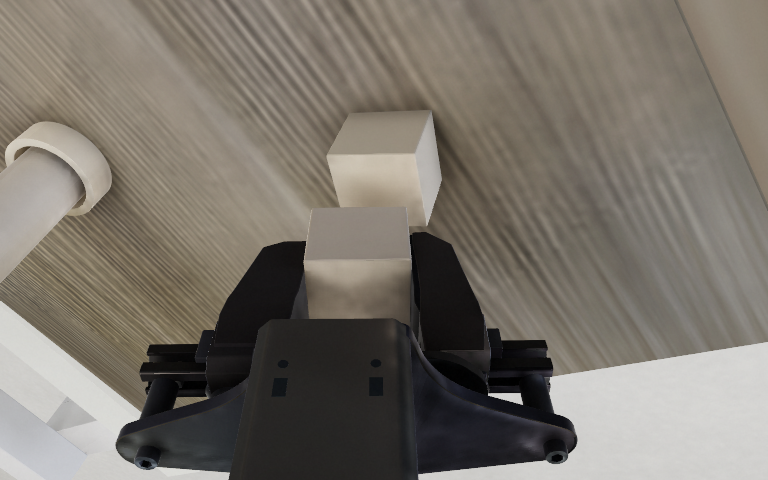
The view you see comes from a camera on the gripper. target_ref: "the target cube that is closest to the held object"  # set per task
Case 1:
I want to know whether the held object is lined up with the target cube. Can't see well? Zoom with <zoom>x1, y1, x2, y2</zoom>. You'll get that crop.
<zoom>210, 110, 460, 360</zoom>
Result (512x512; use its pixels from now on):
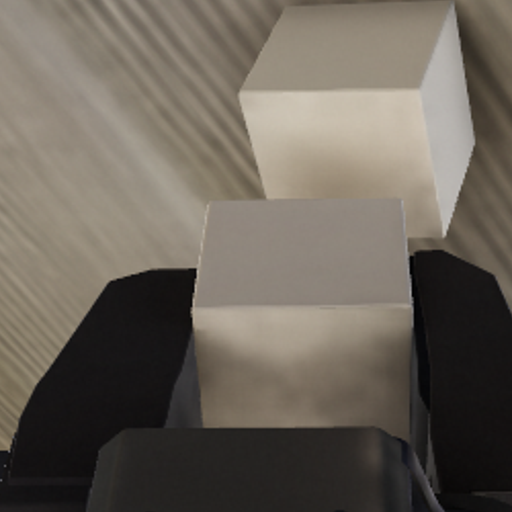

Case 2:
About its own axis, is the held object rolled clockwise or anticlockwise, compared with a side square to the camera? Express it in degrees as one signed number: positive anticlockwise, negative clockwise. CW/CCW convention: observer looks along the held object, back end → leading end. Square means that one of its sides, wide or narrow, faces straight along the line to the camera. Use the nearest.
+2

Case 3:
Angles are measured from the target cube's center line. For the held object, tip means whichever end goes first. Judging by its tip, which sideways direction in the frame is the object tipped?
Left

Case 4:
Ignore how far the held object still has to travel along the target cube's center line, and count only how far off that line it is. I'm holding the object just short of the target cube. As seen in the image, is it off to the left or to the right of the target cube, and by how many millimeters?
To the right, 2 mm

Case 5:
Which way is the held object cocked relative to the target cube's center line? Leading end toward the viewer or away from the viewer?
away

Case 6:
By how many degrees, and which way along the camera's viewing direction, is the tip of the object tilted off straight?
13° away from the camera

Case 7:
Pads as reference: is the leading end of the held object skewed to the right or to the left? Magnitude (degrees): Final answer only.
0°

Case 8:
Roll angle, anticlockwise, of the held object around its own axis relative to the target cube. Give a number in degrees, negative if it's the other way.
-9

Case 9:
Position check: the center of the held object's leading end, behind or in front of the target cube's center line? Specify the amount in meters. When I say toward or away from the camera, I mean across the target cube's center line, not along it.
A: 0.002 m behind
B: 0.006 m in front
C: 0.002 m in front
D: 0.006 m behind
D

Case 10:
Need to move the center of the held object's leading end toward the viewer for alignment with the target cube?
yes

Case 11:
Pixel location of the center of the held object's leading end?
(308, 280)

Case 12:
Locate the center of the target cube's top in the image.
(342, 168)

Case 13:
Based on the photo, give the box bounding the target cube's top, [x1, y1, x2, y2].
[234, 90, 446, 243]

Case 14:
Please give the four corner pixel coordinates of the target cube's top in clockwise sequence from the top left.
(234, 91), (420, 90), (446, 243), (275, 237)

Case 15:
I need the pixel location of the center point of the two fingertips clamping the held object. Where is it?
(308, 319)

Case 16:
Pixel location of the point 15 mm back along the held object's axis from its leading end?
(307, 338)

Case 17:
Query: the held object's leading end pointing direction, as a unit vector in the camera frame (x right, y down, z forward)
[-0.02, -0.56, 0.83]

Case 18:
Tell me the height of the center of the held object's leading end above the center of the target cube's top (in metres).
0.021

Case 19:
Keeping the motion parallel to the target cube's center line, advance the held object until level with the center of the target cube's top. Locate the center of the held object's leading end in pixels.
(343, 197)
